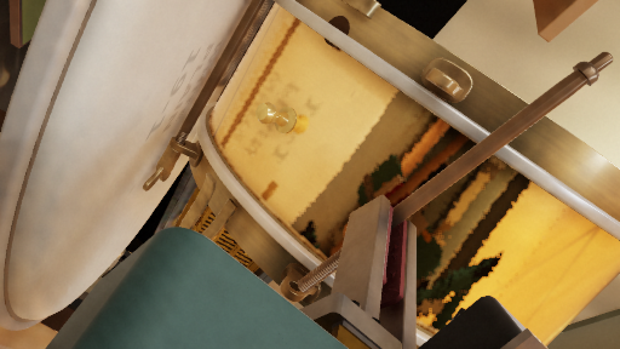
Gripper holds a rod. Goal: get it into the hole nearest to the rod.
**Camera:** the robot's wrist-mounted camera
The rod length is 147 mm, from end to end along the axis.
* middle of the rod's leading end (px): (301, 287)
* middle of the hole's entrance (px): (295, 286)
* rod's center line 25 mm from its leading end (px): (342, 256)
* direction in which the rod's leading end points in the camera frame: [-0.72, 0.62, 0.33]
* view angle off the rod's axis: 61.0°
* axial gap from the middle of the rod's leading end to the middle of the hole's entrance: 6 mm
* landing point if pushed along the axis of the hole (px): (293, 297)
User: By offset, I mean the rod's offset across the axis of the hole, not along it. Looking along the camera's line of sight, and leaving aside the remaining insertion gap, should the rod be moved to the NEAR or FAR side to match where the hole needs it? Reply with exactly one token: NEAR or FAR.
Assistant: FAR
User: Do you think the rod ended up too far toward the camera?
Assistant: Yes
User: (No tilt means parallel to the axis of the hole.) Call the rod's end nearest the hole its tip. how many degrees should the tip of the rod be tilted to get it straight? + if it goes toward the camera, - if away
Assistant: +2.6°
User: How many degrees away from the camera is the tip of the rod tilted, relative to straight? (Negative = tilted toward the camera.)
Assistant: 2.6°
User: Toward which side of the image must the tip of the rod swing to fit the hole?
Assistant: Right
